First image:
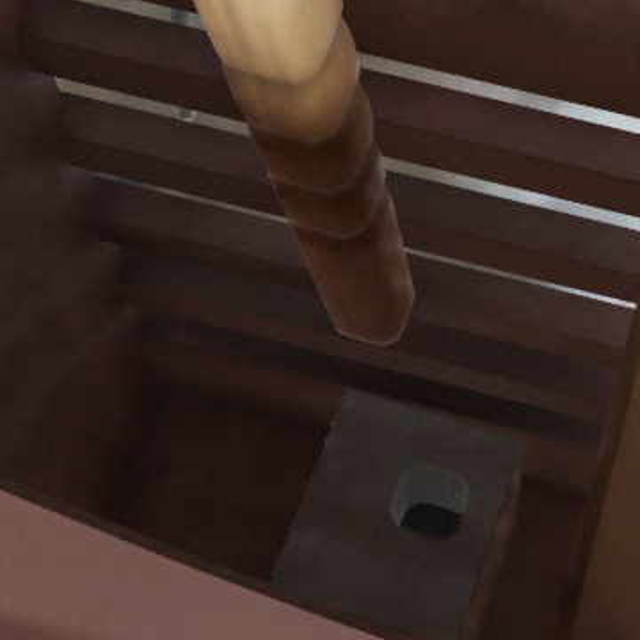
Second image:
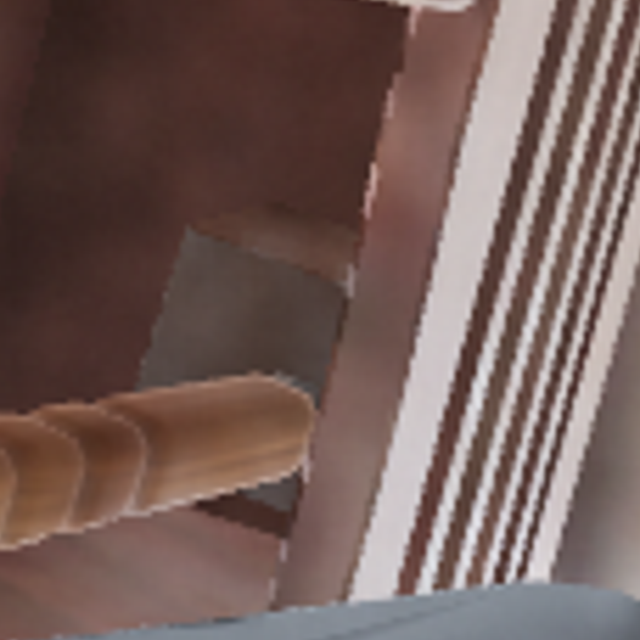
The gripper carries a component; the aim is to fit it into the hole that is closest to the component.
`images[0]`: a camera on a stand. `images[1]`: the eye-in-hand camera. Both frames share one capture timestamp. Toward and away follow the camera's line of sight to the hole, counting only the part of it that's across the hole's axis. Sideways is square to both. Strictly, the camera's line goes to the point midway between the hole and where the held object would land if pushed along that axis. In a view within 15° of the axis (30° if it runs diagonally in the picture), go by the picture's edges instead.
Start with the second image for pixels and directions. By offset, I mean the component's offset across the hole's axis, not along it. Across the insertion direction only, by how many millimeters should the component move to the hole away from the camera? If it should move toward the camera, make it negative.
+8.7 mm

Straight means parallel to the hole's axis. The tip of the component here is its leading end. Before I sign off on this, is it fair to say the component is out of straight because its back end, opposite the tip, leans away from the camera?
Yes

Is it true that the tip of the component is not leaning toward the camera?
No

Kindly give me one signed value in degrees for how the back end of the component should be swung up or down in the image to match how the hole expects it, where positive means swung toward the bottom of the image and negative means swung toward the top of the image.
+7°

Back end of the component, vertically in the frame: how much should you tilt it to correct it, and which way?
7°, down
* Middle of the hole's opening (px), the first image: [429, 500]
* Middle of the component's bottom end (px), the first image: [373, 307]
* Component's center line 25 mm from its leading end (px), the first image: [341, 211]
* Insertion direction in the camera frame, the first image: [-0.05, 0.47, 0.88]
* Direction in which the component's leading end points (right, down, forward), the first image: [0.00, 0.33, 0.94]
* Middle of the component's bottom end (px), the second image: [272, 425]
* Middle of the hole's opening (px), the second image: [291, 423]
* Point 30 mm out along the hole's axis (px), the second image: [192, 478]
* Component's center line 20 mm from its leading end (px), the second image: [157, 449]
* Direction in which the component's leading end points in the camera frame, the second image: [0.38, -0.03, 0.93]
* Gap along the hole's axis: 33.0 mm
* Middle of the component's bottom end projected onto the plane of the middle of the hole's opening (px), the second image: [372, 370]
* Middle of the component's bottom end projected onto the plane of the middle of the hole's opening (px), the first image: [386, 437]
